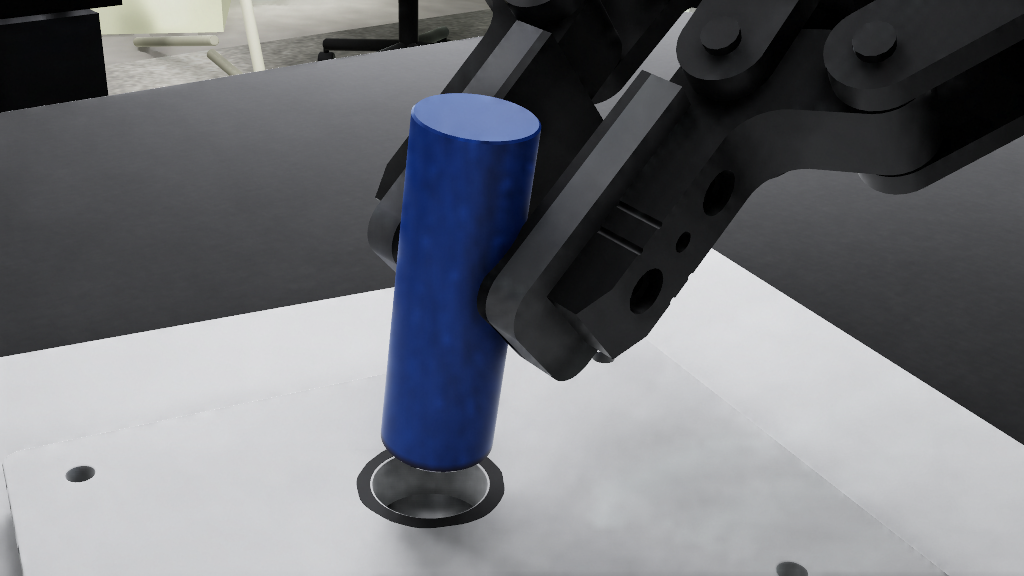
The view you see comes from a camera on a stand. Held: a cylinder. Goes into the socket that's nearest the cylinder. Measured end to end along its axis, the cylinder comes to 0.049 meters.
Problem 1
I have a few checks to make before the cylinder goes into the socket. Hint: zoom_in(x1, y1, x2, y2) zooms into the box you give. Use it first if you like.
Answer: zoom_in(160, 16, 720, 576)
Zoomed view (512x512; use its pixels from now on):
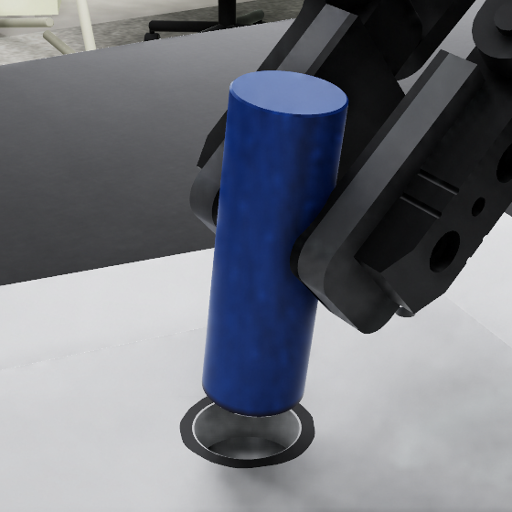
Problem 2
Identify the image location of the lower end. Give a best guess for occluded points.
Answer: (253, 386)
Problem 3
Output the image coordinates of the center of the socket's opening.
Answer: (247, 426)
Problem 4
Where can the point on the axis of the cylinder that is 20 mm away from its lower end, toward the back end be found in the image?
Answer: (266, 277)
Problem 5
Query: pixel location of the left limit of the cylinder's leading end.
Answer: (201, 383)
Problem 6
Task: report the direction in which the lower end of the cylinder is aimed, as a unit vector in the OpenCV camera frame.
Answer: [-0.13, 0.87, 0.48]
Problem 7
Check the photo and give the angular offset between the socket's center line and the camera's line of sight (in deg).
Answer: 55
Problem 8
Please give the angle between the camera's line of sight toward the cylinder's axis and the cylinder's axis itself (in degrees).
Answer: 53
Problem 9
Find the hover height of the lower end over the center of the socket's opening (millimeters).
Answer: 8.5
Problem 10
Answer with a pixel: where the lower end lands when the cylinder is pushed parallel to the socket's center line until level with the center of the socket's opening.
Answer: (252, 432)
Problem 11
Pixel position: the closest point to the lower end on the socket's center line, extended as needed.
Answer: (247, 381)
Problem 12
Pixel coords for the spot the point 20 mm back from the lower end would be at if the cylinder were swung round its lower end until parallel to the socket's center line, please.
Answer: (253, 272)
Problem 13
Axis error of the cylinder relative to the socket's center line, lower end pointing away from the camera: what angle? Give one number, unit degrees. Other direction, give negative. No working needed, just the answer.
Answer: 4
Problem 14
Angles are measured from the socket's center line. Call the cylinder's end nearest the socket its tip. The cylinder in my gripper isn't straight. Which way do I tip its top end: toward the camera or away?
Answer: Away from the camera.
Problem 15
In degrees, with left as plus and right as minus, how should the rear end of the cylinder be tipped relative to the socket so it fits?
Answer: +5°
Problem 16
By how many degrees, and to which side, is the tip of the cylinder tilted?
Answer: 5° to the left
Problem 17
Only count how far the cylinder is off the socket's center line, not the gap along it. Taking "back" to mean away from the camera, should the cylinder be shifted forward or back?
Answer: back
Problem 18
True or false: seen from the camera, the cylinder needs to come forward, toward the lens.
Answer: False
